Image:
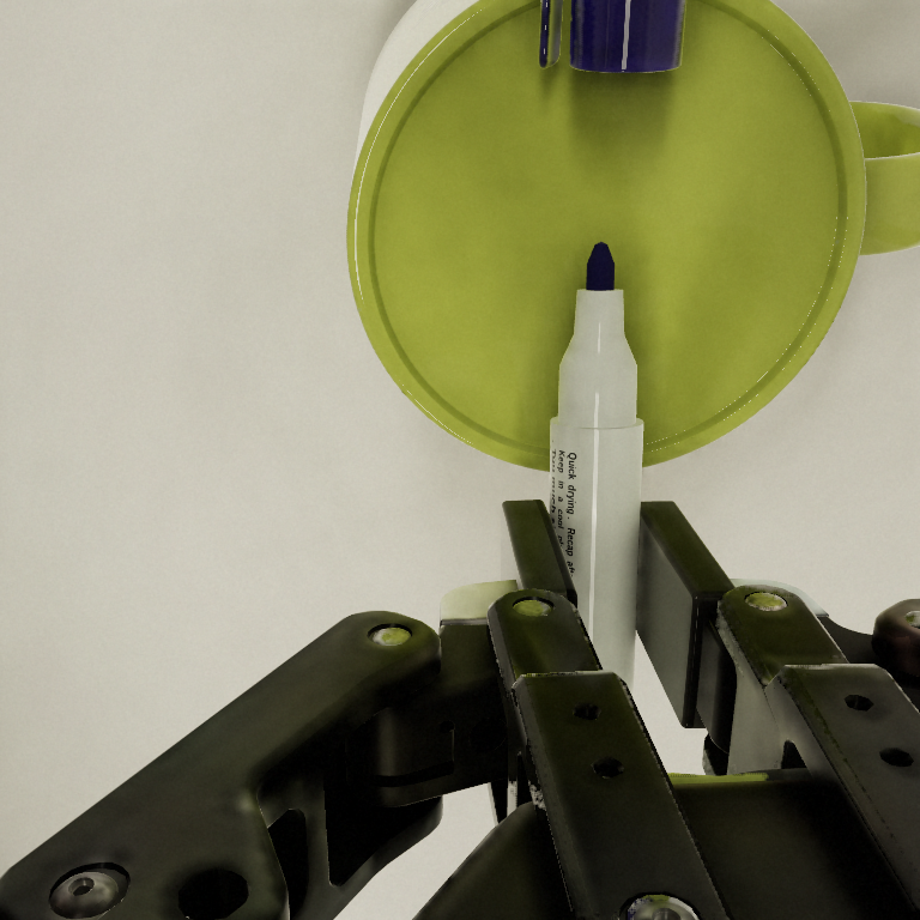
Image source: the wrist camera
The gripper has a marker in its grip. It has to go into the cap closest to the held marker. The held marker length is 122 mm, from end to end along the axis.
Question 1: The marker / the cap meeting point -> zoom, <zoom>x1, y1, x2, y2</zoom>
<zoom>410, 0, 920, 510</zoom>
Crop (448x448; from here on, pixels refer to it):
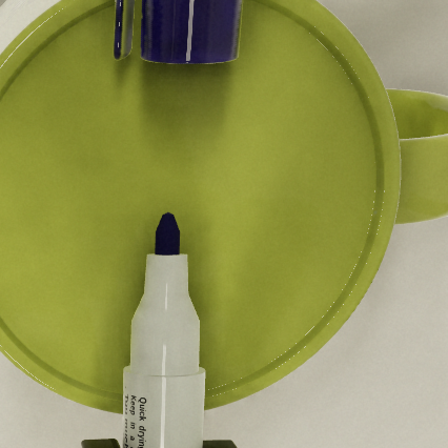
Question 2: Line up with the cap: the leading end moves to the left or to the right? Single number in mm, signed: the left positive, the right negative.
-2
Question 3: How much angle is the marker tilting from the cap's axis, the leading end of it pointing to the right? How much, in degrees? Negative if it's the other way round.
-2
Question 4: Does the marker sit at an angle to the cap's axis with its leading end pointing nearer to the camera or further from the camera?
further
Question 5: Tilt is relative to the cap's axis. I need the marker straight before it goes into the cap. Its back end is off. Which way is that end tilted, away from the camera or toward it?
Toward the camera.
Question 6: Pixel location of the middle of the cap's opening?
[188, 58]
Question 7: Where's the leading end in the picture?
[168, 211]
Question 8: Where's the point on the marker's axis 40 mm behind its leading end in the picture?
[162, 429]
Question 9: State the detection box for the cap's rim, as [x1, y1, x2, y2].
[147, 53, 230, 63]
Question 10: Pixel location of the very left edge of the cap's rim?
[147, 58]
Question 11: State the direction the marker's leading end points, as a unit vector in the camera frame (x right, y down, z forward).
[-0.01, -0.98, -0.22]
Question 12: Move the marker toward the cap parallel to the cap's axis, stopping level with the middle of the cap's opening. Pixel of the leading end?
[176, 55]
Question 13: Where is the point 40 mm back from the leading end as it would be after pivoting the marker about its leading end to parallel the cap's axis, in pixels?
[158, 409]
